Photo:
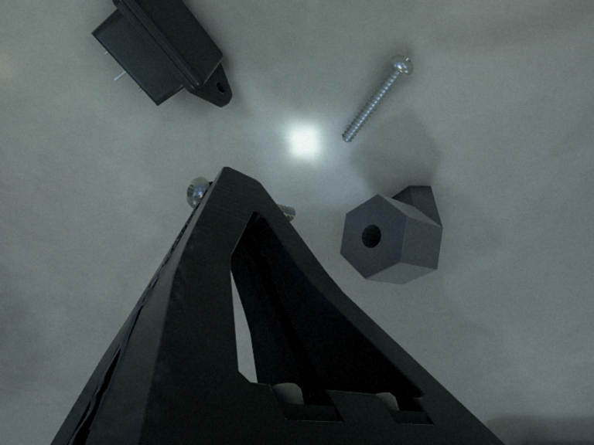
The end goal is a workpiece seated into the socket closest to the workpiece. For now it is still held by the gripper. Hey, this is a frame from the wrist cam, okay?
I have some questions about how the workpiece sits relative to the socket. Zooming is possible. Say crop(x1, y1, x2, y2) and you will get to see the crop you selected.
crop(250, 160, 410, 320)
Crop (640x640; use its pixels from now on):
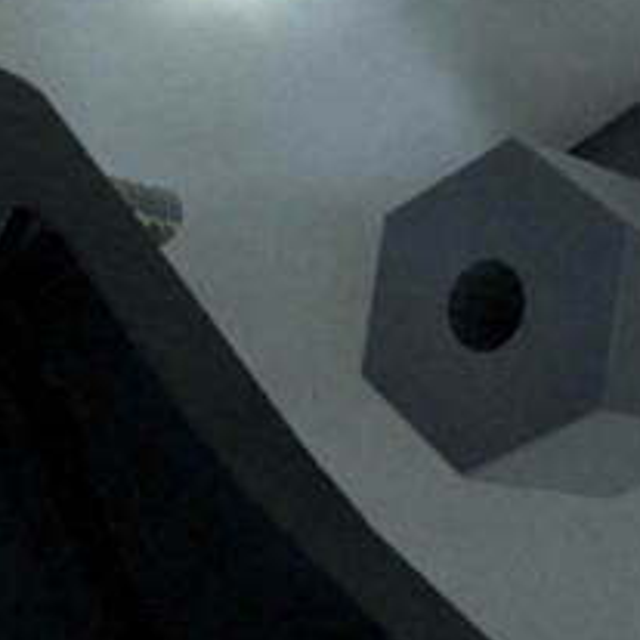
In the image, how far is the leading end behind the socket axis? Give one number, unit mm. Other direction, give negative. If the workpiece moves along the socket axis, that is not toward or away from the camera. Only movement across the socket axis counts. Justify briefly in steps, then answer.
Leading end at [172, 219], socket at [485, 305]
Gap along the axis ≈ 28.0 mm
Pushed straight in, it lands at [412, 280]
Its miss has a component of 76.6 px away from the viewer
Scale that way ≈ 9.65 px/mm
Offset = 76.6 / 9.65 = 7.9 mm
Answer: 7.9
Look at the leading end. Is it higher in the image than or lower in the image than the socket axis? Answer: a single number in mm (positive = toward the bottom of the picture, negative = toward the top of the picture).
-0.5
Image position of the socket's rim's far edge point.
[448, 296]
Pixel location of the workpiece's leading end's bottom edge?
[165, 247]
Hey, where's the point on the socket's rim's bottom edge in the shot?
[473, 351]
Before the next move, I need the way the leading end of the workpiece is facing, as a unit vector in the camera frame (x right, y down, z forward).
[0.71, 0.15, 0.68]
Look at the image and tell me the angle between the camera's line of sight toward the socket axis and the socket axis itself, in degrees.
37°
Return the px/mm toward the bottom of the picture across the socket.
12.5
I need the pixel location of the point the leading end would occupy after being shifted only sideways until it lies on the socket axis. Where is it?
[244, 245]
